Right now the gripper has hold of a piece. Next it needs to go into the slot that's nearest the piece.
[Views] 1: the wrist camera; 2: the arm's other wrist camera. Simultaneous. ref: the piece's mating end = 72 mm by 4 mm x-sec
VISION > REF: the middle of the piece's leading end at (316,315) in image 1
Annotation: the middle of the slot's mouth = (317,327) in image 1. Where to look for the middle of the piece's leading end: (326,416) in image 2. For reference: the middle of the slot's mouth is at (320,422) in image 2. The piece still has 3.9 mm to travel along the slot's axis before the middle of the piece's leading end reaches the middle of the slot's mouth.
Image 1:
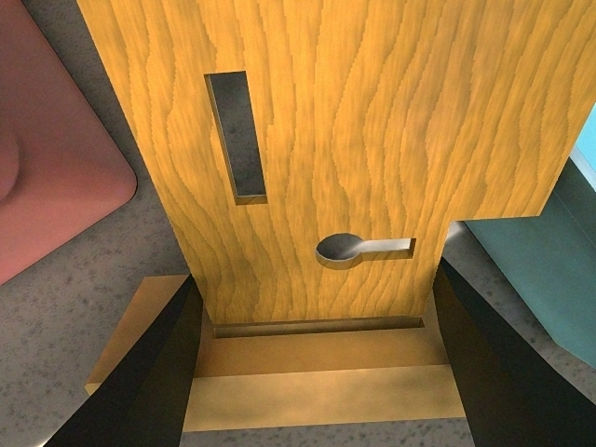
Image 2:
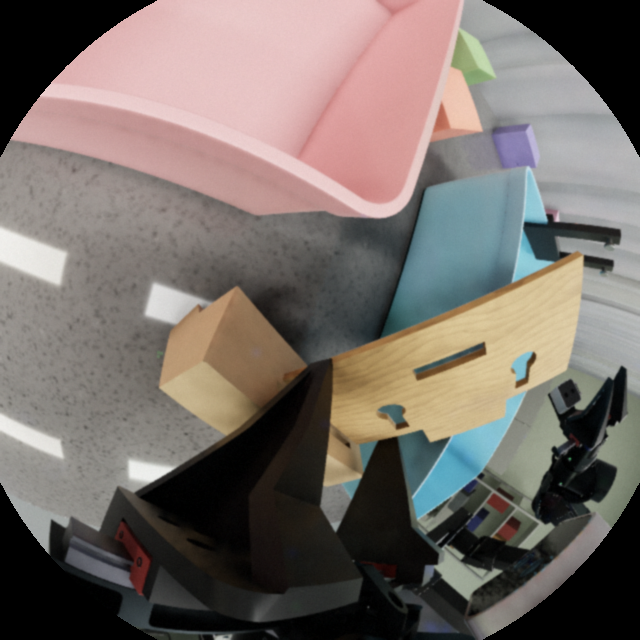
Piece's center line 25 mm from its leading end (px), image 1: (313,265)
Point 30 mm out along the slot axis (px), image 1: (315,257)
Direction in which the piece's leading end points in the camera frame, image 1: [0.08, 0.76, 0.65]
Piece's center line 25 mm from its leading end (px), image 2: (371,405)
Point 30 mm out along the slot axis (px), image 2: (373,401)
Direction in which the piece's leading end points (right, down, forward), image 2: [-0.84, 0.37, 0.40]
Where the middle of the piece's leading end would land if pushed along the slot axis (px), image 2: (319,418)
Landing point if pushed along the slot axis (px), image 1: (317,323)

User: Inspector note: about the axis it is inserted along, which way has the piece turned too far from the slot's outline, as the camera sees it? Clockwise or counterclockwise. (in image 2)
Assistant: clockwise

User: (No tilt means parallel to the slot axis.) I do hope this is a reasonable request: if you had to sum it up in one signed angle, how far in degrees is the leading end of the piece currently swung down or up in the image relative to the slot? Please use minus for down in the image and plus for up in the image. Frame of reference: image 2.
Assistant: +6.6°

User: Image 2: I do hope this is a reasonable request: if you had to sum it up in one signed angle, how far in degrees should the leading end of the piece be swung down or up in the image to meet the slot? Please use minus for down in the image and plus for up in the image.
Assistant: -6.6°

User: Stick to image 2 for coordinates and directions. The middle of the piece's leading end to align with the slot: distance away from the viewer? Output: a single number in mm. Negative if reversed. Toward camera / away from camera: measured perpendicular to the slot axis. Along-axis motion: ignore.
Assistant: -1.2

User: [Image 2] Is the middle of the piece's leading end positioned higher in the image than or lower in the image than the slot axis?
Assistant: Higher

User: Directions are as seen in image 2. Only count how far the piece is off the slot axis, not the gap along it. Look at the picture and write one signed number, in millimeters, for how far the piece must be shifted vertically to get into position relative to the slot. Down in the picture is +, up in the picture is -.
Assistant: +1.8 mm

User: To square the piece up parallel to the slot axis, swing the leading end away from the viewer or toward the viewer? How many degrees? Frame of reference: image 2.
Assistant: Toward, 7.2 degrees

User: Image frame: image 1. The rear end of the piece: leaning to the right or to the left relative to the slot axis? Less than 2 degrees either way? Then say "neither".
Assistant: neither
